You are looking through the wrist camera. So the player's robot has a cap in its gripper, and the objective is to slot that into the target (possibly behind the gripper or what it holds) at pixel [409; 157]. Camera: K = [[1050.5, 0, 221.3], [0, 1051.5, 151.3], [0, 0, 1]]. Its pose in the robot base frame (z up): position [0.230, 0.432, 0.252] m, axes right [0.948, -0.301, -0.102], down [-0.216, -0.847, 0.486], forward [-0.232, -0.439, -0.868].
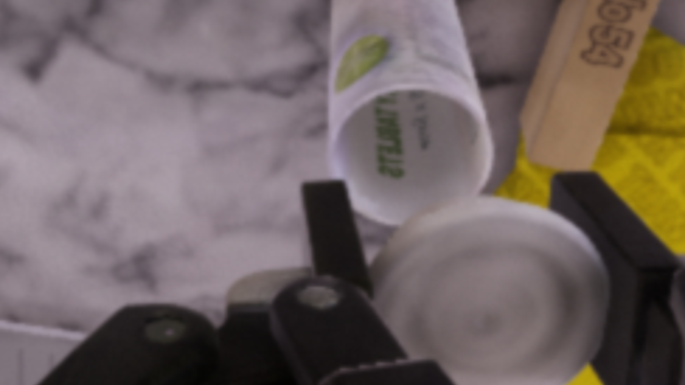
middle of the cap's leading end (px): [467, 277]
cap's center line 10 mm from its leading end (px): [483, 317]
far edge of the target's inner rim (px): [418, 221]
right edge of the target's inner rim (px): [487, 147]
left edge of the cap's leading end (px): [374, 293]
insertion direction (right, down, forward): [0.10, -0.49, 0.87]
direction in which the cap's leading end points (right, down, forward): [-0.01, -0.45, 0.89]
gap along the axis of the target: 41 mm
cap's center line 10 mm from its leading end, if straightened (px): [474, 319]
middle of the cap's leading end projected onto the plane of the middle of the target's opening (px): [444, 141]
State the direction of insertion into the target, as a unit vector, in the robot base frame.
[0.00, 0.00, -1.00]
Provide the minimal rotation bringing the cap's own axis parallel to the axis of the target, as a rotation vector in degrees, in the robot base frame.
[0, -7, 0]
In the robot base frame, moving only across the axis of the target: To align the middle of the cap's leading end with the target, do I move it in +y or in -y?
-y
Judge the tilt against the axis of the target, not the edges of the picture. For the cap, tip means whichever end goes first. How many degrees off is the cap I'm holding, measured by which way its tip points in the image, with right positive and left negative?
-7°
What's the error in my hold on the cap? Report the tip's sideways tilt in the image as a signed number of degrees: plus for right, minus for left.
-7°
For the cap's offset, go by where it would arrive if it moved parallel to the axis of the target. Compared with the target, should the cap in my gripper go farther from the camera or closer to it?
It should go farther from the camera.
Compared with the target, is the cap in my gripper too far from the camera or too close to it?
It's too close to the camera.
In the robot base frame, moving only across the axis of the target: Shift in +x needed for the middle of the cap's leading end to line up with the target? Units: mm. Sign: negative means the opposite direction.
-7
